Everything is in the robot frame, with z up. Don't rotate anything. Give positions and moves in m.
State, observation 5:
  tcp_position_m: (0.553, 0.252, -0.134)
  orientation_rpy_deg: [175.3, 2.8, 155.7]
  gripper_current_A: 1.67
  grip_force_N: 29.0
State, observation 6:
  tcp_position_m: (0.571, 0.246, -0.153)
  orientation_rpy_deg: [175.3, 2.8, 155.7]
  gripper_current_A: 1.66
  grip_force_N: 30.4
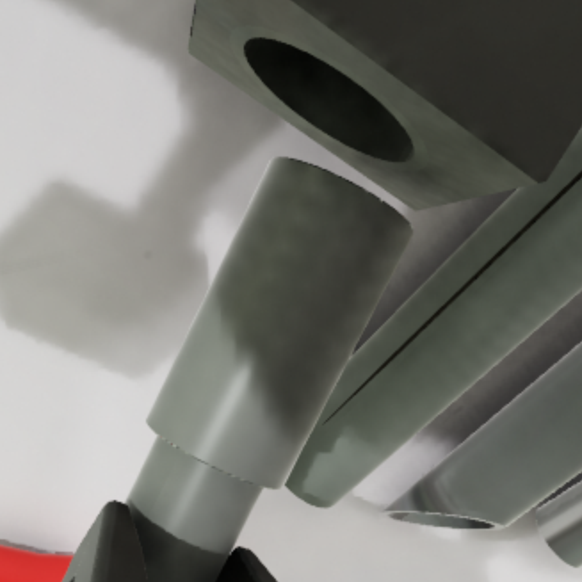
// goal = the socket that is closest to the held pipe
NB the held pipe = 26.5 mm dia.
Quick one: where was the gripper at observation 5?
(0.553, 0.252, -0.134)
